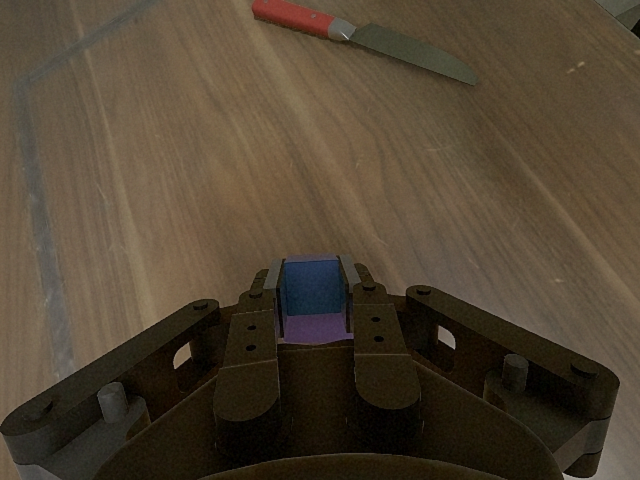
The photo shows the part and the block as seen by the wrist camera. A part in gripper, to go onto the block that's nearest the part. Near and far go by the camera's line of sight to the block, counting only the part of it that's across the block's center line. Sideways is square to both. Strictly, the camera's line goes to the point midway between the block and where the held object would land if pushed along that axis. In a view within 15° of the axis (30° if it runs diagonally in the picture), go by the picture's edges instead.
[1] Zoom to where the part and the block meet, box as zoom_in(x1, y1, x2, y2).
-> zoom_in(210, 220, 420, 430)
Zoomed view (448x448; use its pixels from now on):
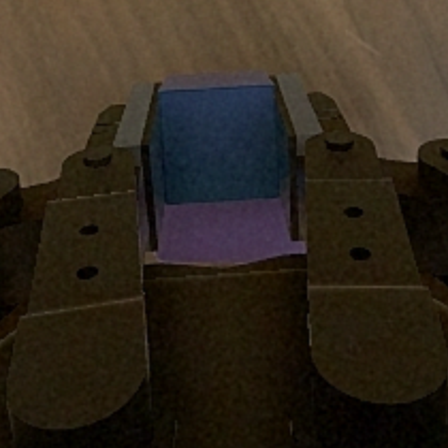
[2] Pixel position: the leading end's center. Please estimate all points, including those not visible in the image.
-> [218, 121]
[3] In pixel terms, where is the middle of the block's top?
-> [229, 179]
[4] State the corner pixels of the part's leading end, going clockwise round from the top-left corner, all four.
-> [164, 75], [265, 69], [270, 167], [171, 173]
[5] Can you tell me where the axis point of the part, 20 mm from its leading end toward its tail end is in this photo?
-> [219, 140]
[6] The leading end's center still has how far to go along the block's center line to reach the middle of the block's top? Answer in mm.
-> Unclear from nearly end-on: about 0 to 13 mm. A look from the side would help.
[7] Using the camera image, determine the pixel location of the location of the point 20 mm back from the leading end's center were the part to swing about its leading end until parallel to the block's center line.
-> [194, 108]
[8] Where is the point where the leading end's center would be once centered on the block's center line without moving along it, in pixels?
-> [219, 176]
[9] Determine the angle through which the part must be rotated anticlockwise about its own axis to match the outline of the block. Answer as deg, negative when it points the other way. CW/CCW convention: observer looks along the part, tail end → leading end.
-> -1
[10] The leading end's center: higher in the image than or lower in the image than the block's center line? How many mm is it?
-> Higher, 12.0 mm
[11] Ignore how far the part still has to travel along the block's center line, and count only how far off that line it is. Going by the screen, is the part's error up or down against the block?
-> The error is up on the screen.
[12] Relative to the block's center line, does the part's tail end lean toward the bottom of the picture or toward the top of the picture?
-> Down
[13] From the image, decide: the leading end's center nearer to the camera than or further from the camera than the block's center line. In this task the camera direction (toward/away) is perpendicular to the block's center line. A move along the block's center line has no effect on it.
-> Further
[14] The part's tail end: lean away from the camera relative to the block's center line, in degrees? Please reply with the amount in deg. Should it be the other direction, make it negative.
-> -23
